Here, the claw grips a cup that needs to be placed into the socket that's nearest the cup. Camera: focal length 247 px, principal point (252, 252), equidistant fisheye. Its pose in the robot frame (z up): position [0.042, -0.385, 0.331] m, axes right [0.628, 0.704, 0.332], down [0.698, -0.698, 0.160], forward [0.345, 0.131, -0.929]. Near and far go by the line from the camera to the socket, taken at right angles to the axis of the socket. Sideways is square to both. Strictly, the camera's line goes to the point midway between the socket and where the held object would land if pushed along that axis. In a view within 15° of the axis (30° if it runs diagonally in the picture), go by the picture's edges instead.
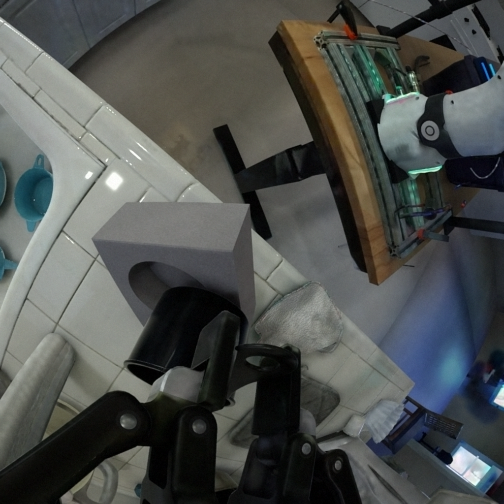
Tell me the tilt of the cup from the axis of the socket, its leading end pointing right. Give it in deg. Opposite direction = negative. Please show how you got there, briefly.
Leading end at (204, 314)
30 mm back along its center line: (191, 348)
If it were straight, that would be at (192, 348)
The difference has a component of 0.2 px left
At about 1.43 px/mm, that's 0.2 / 1.43 = 0.1 mm
Its back end leans asin(0.1 / 30) = 0° that way
Answer: 0
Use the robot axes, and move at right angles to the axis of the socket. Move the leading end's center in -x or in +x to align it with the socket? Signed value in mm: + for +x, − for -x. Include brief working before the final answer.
Move right ≈ -29.6 mm, along [0.91, 0.36, 0.22]
Move away from the camera ≈ 3.2 mm, along [0.41, -0.64, -0.65]
x: -29.6 × 0.91 + 3.2 × 0.41 = -25.6 mm
Answer: -25.6
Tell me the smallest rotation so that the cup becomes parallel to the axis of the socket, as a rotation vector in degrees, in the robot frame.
[-2, -1, 0]
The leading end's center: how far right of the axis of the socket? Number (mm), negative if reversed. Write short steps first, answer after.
Leading end at (204, 314), socket at (170, 296)
Gap along the axis ≈ 3.7 mm
Pushed straight in, it lands at (205, 310)
Its miss has a component of 38.4 px right
Scale that way ≈ 1.3 px/mm
Offset = 38.4 / 1.3 = 29.5 mm
Answer: 29.5
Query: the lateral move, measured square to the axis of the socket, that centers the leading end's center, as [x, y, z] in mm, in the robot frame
[-25.5, -12.7, -8.7]
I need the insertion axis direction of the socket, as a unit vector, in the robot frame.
[-0.09, 0.68, -0.73]
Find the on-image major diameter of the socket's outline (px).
95 px
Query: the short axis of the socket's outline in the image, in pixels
49 px
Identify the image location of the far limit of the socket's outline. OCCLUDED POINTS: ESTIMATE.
(164, 316)
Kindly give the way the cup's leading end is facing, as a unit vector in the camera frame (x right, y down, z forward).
[0.20, -0.67, 0.71]
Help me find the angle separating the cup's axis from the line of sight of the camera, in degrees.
62°
